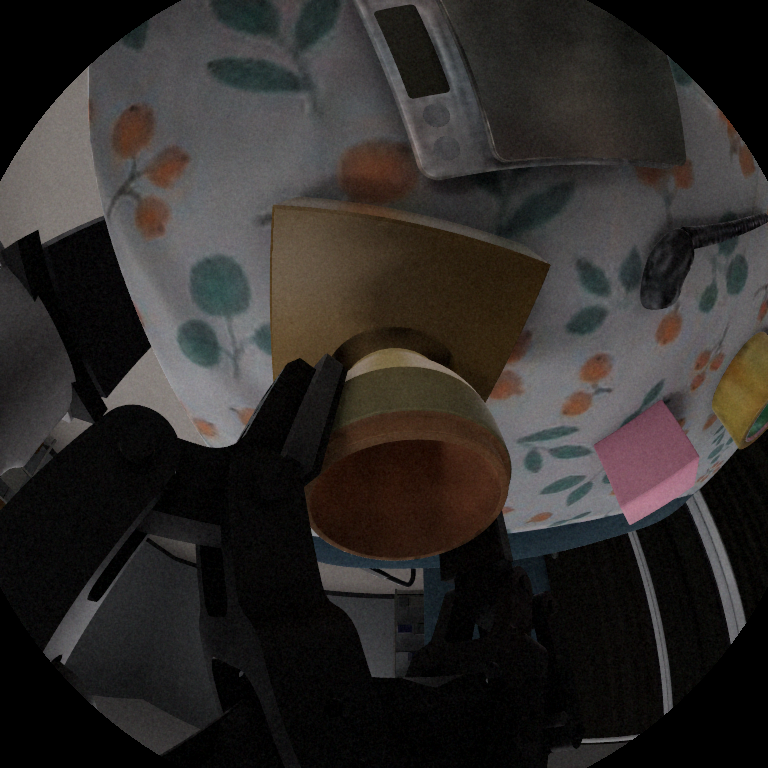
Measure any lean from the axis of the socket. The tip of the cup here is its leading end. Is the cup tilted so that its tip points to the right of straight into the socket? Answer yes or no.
no
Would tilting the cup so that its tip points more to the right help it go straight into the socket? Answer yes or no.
yes
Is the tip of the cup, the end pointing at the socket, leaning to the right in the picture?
No
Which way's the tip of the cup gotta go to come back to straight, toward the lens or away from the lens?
Toward
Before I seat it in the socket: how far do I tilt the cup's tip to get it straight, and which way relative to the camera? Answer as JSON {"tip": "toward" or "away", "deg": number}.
{"tip": "toward", "deg": 11}
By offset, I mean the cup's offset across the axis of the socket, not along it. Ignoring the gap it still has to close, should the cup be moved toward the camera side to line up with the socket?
No
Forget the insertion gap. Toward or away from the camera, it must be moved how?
Away from the camera
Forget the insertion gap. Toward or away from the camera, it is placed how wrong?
Too much toward the camera
